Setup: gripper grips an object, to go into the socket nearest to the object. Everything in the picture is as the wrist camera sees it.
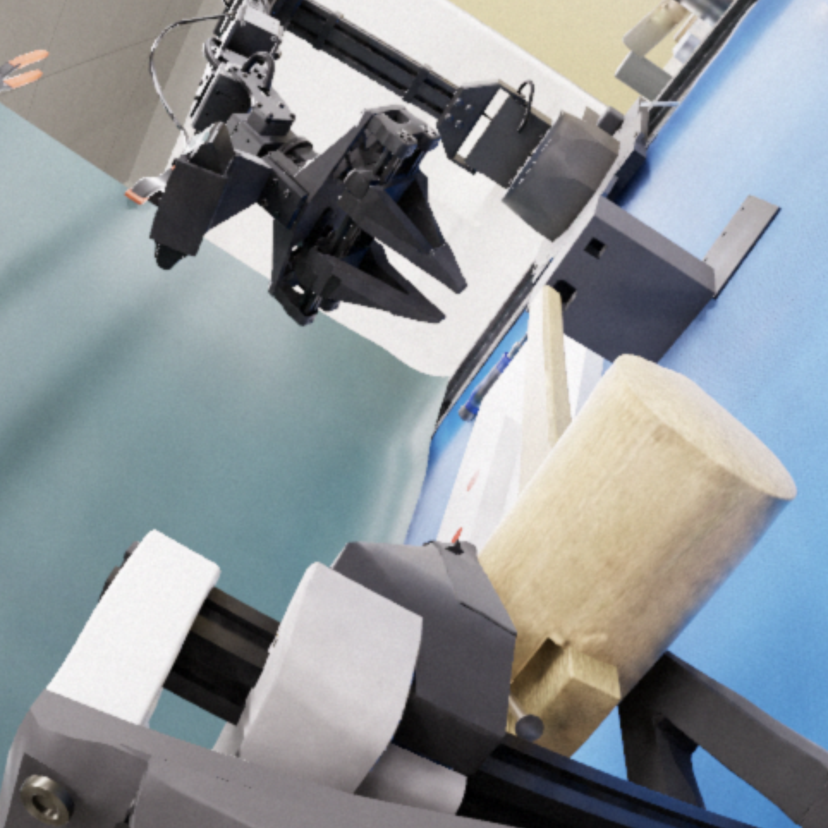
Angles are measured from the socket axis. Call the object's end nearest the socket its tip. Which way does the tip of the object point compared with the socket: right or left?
Left

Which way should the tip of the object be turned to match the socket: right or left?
Right

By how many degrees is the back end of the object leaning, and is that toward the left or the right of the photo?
4.7°, toward the right.

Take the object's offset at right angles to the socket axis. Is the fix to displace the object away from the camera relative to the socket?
Yes

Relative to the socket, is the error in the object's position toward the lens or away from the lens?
Toward the lens

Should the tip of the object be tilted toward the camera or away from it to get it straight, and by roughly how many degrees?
Toward the camera, 15.0°

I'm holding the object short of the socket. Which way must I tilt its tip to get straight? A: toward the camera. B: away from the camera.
A

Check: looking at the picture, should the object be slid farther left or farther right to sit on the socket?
Farther right

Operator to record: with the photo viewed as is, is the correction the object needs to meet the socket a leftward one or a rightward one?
Rightward
